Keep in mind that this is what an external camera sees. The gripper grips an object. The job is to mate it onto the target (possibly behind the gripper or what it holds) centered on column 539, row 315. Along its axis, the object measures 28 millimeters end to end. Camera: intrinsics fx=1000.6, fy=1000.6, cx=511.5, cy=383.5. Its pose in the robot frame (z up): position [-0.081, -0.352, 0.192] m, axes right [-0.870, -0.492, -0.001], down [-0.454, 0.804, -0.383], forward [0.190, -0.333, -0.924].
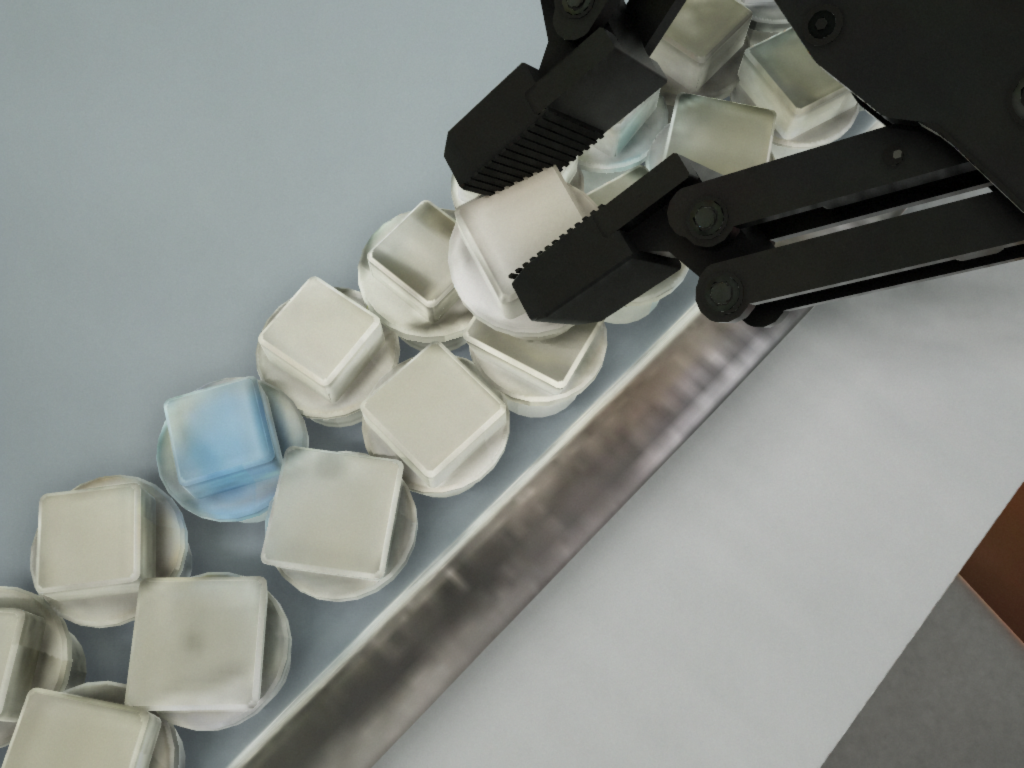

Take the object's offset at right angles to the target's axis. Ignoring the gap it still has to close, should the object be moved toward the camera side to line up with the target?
Yes

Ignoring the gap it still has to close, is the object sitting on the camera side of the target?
No

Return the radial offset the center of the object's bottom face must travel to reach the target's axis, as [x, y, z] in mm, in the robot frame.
[-2.7, 3.3, 0.0]

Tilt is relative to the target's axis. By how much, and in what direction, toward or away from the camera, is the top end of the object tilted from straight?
9° toward the camera

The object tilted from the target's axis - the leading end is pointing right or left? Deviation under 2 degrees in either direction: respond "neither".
Right

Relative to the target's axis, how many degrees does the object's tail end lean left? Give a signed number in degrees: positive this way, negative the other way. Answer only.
+3

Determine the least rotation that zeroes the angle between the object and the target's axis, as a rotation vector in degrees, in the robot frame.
[10, 1, 0]

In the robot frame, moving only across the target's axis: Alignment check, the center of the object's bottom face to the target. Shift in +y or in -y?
+y

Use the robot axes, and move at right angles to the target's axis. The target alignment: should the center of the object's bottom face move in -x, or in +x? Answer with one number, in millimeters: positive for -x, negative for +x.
+2.7

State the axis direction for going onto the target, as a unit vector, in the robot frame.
[0.00, 0.00, -1.00]
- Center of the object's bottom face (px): (535, 290)
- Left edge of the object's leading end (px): (481, 288)
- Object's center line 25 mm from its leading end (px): (529, 237)
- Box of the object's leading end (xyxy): [481, 239, 589, 342]
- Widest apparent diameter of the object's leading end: 109 px
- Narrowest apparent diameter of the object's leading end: 103 px
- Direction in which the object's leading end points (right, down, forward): [0.06, 0.23, 0.97]
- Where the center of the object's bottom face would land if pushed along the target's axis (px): (535, 294)
